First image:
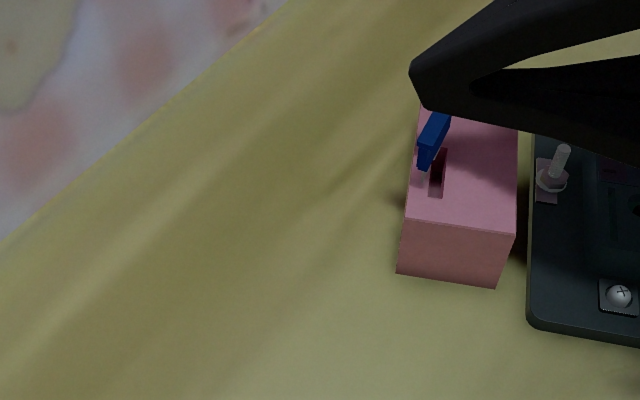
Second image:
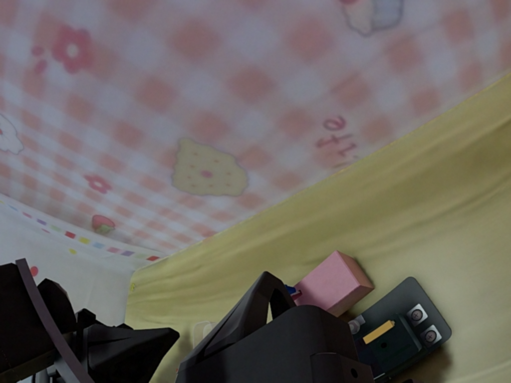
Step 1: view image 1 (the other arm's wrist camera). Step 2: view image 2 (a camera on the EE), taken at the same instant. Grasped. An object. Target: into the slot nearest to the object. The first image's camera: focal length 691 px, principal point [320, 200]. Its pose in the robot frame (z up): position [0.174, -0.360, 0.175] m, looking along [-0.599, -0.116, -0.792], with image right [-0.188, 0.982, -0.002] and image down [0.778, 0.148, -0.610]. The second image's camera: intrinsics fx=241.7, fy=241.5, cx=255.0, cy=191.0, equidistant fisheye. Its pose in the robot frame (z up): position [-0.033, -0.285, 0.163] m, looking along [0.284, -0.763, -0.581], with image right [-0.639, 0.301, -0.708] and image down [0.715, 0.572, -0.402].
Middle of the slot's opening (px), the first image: [437, 171]
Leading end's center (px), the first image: [430, 165]
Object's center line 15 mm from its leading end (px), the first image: [436, 127]
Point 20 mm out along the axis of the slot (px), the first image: [448, 121]
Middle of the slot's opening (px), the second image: [291, 299]
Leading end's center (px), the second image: [292, 295]
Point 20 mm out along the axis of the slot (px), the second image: [272, 296]
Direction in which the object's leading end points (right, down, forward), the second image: [0.71, 0.42, 0.56]
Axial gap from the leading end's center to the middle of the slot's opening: 0.1 mm
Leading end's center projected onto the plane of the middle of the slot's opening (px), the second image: [292, 295]
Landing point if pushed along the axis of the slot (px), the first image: [430, 165]
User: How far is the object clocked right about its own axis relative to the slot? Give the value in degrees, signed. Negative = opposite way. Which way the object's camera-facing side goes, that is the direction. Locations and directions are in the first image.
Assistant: -15
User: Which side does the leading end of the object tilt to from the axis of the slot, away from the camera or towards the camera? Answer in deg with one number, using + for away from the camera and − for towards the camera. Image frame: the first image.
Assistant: 0
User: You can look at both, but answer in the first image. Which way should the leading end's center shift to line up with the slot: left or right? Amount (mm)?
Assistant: Right, 2.4 mm
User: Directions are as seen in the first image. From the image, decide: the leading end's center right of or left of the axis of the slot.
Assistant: Left
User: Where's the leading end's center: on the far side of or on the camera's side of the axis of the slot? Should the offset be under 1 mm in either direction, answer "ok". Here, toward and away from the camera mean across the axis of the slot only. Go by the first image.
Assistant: Far side
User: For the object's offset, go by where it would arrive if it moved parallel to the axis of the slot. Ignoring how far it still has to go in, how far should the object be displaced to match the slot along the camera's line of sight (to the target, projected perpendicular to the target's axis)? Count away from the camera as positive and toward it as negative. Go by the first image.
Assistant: -1.7 mm
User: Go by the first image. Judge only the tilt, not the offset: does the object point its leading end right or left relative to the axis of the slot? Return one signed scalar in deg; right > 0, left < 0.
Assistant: 1
